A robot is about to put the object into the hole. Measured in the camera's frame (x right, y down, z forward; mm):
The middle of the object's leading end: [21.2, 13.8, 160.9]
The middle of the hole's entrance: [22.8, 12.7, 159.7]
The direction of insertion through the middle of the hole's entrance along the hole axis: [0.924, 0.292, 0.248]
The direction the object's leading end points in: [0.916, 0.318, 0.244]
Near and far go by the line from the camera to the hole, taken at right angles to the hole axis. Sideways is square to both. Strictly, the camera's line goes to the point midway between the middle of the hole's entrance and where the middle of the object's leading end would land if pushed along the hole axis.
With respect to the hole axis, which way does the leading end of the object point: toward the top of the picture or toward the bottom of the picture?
Down

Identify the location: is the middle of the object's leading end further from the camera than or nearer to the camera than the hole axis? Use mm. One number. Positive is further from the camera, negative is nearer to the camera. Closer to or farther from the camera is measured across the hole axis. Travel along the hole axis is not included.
1.5

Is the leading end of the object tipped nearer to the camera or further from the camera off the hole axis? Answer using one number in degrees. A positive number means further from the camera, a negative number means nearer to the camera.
0

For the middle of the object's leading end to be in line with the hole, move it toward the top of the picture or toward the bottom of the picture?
Up
